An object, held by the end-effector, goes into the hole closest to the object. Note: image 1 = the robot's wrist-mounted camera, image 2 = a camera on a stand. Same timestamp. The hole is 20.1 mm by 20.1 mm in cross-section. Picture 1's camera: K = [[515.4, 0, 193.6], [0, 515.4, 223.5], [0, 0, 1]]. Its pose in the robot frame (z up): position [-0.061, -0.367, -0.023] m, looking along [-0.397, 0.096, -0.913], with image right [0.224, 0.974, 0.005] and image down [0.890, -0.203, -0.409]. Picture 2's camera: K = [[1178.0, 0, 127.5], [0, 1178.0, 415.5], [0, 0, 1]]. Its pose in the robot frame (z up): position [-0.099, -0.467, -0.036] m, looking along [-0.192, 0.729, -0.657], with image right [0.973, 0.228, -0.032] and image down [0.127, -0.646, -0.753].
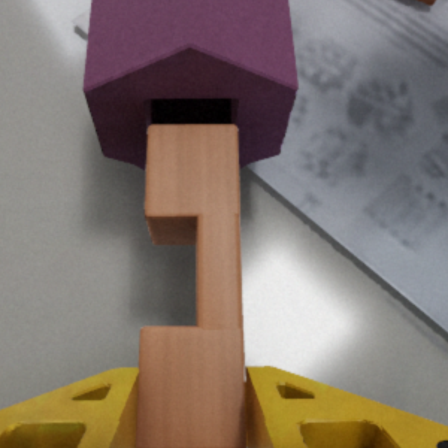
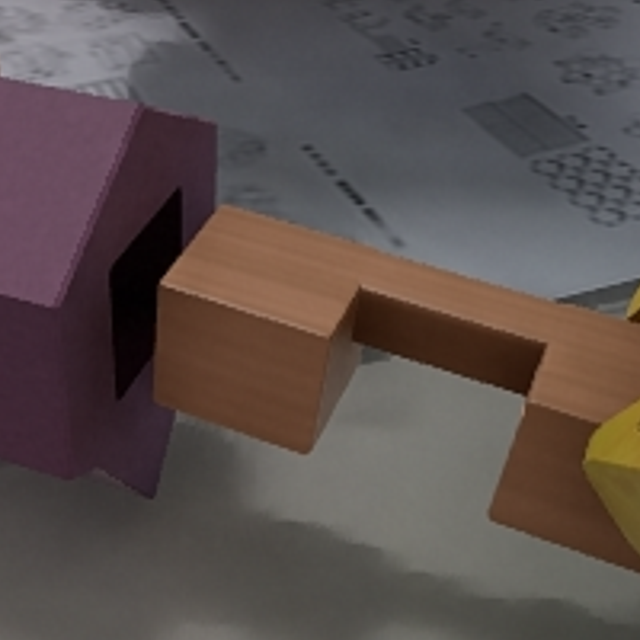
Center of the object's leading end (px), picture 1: [193, 144]
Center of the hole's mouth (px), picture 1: [191, 126]
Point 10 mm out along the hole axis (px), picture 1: [191, 165]
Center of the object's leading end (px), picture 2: [185, 302]
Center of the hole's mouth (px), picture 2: [148, 294]
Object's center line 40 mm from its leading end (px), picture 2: [511, 406]
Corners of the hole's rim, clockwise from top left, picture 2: [181, 183], [182, 314], [116, 405], [108, 269]
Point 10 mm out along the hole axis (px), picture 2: [224, 313]
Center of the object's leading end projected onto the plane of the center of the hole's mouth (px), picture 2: [150, 293]
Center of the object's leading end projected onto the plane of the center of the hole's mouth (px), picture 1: [193, 127]
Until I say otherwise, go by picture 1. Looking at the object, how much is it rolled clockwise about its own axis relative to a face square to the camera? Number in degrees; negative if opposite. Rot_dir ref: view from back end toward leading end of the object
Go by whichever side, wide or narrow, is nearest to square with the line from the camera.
-1.0
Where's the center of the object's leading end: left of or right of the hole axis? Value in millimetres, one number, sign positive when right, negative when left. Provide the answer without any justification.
+0.4
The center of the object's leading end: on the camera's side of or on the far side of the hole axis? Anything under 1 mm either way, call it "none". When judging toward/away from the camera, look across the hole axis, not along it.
none
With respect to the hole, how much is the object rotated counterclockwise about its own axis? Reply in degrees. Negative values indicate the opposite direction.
+0.6
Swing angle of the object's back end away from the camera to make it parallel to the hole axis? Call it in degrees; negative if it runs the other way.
-3.9
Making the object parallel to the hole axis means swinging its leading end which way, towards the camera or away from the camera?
Away
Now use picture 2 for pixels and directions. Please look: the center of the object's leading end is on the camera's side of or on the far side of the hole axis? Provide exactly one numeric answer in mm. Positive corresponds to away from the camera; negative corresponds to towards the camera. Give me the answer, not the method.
+0.5
